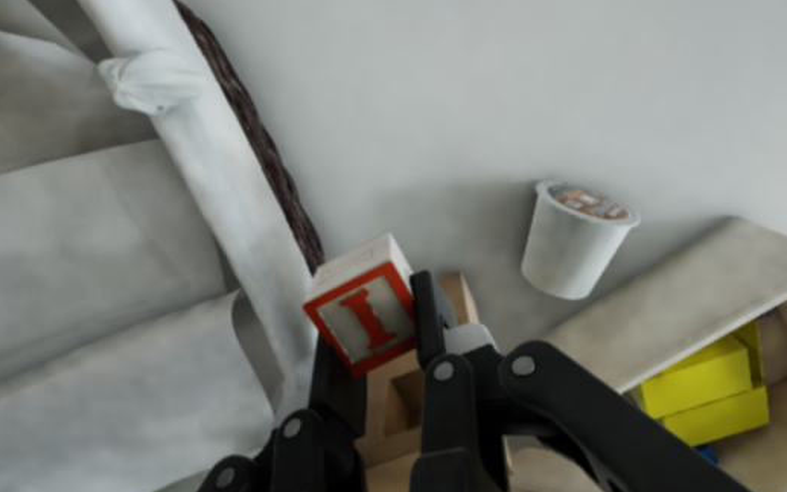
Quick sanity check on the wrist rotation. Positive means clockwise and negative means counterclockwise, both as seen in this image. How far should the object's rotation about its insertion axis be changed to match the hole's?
6°

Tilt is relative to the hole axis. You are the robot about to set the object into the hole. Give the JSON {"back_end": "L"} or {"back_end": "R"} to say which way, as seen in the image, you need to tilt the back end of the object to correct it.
{"back_end": "R"}

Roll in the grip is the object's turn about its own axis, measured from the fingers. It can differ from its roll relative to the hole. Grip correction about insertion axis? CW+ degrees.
+7°
